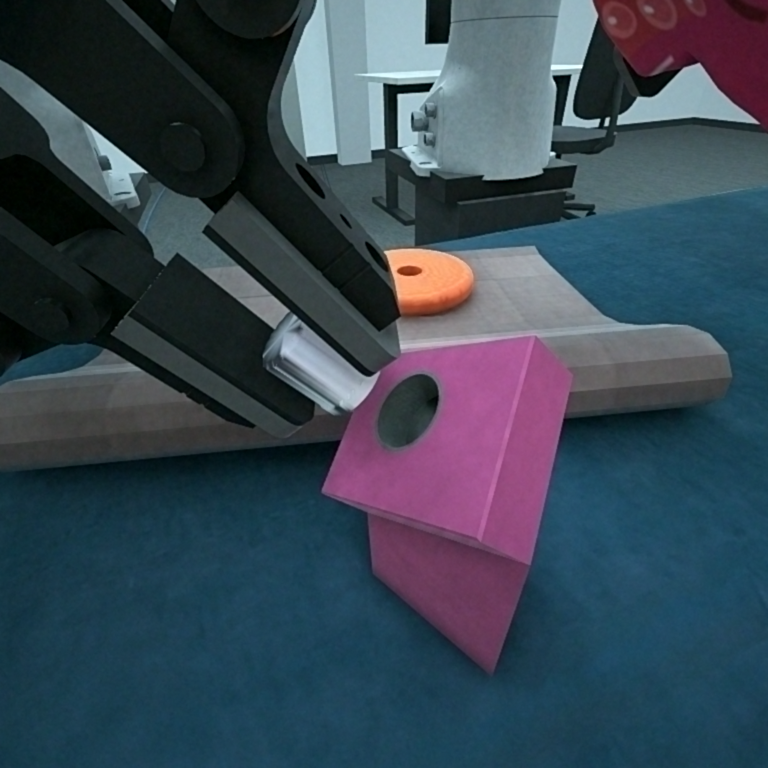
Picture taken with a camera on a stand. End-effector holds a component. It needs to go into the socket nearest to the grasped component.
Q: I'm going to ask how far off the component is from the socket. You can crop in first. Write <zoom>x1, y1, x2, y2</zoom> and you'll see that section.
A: <zoom>240, 270, 490, 520</zoom>
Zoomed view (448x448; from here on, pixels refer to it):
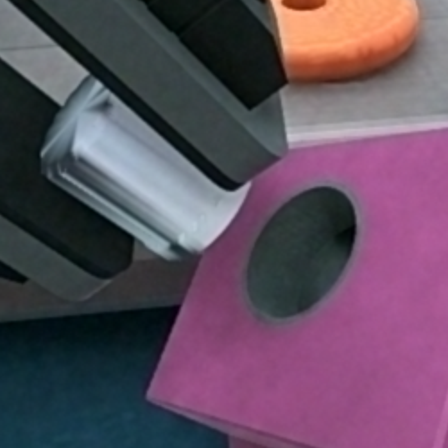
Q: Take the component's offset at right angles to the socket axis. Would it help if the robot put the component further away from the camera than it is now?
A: Yes
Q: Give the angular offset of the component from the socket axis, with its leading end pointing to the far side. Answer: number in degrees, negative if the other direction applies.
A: -3
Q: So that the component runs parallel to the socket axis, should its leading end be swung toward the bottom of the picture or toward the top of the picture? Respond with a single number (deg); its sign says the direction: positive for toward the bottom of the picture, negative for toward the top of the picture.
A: -1
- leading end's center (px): (203, 196)
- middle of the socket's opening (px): (298, 250)
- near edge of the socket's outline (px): (339, 276)
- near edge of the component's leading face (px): (233, 216)
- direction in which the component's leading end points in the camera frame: [0.70, 0.50, 0.51]
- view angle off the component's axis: 63°
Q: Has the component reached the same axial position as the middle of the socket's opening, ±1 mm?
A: no
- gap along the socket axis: 17 mm
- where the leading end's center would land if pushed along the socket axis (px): (300, 259)
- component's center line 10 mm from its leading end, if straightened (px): (138, 154)
